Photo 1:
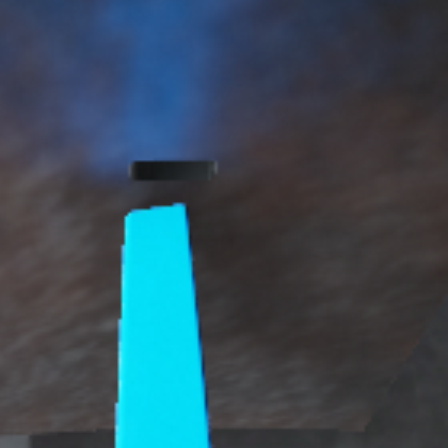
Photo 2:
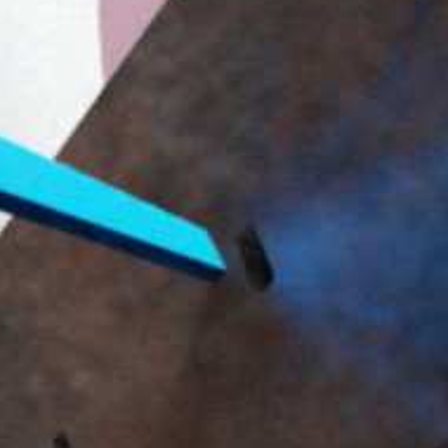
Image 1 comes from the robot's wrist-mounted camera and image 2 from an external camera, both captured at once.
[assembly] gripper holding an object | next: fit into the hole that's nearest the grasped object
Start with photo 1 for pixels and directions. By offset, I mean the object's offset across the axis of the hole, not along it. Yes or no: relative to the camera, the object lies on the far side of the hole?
Yes

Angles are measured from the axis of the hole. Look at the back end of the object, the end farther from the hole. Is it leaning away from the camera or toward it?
Toward it

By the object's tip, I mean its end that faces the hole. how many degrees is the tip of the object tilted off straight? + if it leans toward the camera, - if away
-10°

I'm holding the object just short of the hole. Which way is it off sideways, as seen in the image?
Left.

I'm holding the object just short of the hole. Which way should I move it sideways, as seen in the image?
Right.

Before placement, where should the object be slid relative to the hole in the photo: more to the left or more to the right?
It should be slid more to the right.
